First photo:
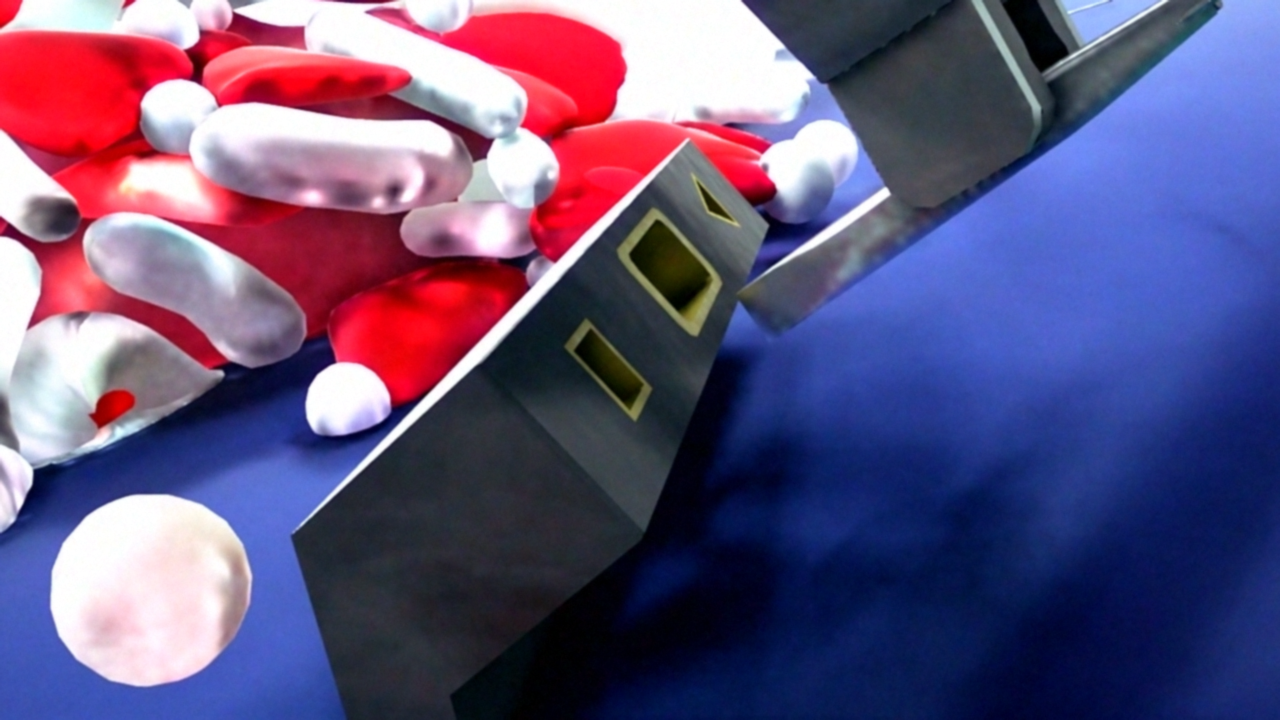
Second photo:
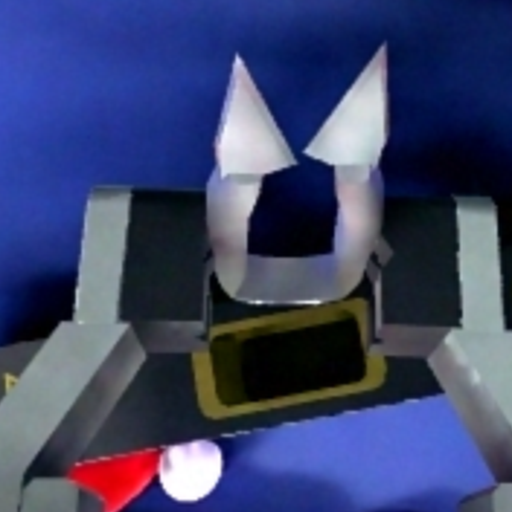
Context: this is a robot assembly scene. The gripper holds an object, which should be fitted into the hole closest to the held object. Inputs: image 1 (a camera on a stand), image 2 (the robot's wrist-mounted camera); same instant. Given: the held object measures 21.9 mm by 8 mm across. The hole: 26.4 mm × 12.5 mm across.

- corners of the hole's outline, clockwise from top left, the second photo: (207, 336), (355, 307), (369, 380), (218, 409)
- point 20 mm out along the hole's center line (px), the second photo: (264, 356)

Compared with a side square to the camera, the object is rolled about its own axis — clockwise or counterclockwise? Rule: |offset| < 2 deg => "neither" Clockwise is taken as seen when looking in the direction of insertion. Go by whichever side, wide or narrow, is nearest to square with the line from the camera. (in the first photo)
neither
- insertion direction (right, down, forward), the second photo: [0.11, 0.22, 0.97]
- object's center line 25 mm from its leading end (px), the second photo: (290, 251)
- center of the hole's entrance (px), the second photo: (287, 358)
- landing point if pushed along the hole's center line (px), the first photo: (729, 337)
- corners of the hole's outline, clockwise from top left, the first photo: (658, 216), (714, 277), (690, 326), (626, 256)

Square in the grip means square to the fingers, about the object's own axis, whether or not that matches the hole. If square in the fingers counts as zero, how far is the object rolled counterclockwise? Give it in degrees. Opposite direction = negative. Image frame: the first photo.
2
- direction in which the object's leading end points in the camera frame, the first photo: [-0.70, 0.51, 0.50]
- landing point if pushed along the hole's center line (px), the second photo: (292, 283)

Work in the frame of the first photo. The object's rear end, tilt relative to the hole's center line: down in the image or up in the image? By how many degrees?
down, 4 deg

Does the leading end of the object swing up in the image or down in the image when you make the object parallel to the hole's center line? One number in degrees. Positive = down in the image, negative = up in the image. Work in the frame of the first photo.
4
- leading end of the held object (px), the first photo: (757, 314)
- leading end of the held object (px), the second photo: (287, 281)
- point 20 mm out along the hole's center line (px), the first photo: (778, 173)
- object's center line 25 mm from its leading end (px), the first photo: (900, 212)
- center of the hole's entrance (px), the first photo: (673, 267)

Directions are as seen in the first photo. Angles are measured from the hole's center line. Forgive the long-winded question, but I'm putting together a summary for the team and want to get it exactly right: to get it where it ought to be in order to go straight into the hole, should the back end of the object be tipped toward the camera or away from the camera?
Away

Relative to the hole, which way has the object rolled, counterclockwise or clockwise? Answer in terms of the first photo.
clockwise

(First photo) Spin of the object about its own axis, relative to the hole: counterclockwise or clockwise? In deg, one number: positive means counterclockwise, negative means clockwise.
-9
